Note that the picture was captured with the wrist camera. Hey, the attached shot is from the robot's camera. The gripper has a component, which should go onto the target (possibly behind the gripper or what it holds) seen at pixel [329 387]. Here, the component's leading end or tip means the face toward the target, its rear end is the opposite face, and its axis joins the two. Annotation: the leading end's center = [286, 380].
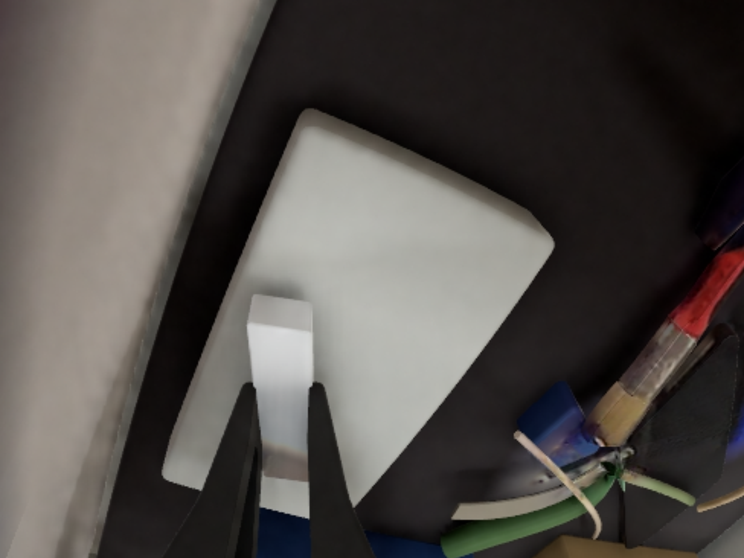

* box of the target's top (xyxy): [160, 126, 559, 527]
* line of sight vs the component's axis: 41°
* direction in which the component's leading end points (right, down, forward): [0.06, -0.56, 0.83]
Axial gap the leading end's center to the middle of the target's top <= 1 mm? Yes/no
no
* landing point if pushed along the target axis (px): [287, 368]
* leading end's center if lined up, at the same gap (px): [329, 400]
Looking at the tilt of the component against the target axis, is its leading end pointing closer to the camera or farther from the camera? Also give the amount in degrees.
farther, 1°
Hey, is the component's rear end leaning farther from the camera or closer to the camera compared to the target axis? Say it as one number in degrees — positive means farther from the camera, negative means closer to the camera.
-1
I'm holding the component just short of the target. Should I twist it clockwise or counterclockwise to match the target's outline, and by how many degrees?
Clockwise, 24 degrees.
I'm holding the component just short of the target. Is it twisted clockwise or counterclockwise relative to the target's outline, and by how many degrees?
Counterclockwise, 24 degrees.
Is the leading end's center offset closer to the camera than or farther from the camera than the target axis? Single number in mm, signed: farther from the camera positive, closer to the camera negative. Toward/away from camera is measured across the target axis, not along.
-7.2
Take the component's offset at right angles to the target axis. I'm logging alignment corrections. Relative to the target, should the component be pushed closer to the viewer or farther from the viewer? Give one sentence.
It should be pushed farther from the viewer.
